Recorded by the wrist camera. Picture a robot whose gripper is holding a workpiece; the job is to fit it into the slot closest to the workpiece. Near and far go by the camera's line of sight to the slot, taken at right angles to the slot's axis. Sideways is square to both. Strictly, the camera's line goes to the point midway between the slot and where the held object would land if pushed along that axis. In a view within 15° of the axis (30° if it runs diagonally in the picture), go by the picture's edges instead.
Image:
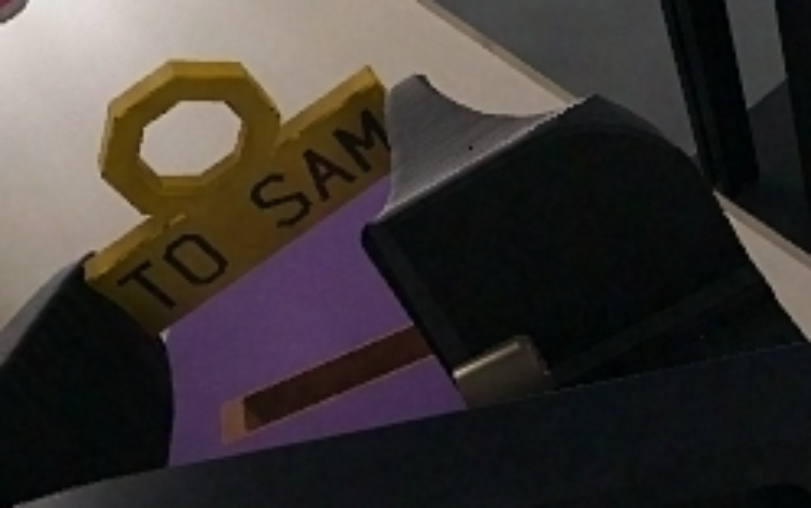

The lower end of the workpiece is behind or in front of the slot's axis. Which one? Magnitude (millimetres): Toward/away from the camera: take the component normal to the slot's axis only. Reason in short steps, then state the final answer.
Leading end at x=285, y=236, slot at x=392, y=352
Gap along the axis ≈ 28.3 mm
Pushed straight in, it lands at x=355, y=338
Its miss has a component of 33.6 px away from the viewer
Scale that way ≈ 5.23 px/mm
Offset = 33.6 / 5.23 = 6.4 mm
Answer: behind, 6.4 mm
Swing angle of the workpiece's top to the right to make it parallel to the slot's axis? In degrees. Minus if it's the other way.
+7
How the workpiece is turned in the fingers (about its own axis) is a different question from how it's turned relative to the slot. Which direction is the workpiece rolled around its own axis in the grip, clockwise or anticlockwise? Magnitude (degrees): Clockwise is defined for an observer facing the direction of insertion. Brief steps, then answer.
Across its leading end, its midline runs from x=147, y=332 to x=423, y=139
Square in the fingers, that would run from x=144, y=314 to x=431, y=154
So it's rolled about 8° anticlockwise
Answer: anticlockwise, 8 degrees
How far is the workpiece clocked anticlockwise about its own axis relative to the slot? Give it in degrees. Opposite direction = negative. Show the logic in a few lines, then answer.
Across its leading end, its midline runs from x=147, y=332 to x=423, y=139
Matched to the slot, that would run from x=144, y=311 to x=432, y=157
So it's rolled about 9° anticlockwise
Answer: +9
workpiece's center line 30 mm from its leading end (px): x=172, y=120
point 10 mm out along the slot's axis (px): x=369, y=318
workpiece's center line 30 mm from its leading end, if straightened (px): x=193, y=102
